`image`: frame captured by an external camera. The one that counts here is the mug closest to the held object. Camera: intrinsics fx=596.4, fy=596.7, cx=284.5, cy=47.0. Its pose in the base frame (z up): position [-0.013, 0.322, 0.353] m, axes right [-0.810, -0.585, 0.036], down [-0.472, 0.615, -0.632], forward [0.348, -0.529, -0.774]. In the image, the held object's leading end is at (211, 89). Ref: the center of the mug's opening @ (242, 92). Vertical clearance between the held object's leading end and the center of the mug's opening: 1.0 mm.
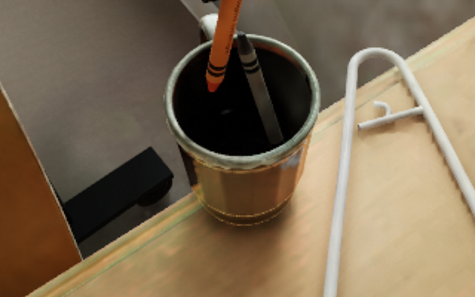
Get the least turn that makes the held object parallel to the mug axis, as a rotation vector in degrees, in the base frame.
[-6, 9, 0]

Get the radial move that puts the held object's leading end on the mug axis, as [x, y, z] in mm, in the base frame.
[-12.0, -7.9, 0.0]

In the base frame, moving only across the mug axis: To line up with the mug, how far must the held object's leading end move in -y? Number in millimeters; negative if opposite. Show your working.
Move right ≈ 14.1 mm, along [-0.74, -0.68, 0.00]
Move away from the camera ≈ -2.3 mm, along [0.68, -0.74, 0.00]
y: 14.1 × -0.68 + -2.3 × -0.74 = -7.9 mm
Answer: 7.9

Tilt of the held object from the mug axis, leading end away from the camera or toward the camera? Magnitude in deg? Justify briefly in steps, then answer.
Leading end at (211, 89)
50 mm back along its center line: (227, 21)
If it were straight, that would be at (204, 18)
The difference has a component of 2.6 px toward the camera
At about 1.83 px/mm, that's 2.6 / 1.83 = 1.4 mm
Its top leans asin(1.4 / 50) = 2° that way, so its leading end points away from the camera
Answer: Away, 2°

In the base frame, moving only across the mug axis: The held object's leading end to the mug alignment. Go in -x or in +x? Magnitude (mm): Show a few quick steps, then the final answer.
Move right ≈ 14.1 mm, along [-0.74, -0.68, 0.00]
Move away from the camera ≈ -2.3 mm, along [0.68, -0.74, 0.00]
x: 14.1 × -0.74 + -2.3 × 0.68 = -12.0 mm
Answer: -x, 12.0 mm

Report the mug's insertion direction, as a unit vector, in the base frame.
[0.00, 0.00, -1.00]

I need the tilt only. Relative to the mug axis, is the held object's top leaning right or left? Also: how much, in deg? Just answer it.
Right, 10°

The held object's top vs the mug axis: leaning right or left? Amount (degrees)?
Right, 10°
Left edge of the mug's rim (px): (169, 98)
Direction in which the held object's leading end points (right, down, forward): [-0.22, 0.61, 0.76]
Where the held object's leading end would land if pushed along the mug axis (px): (212, 90)
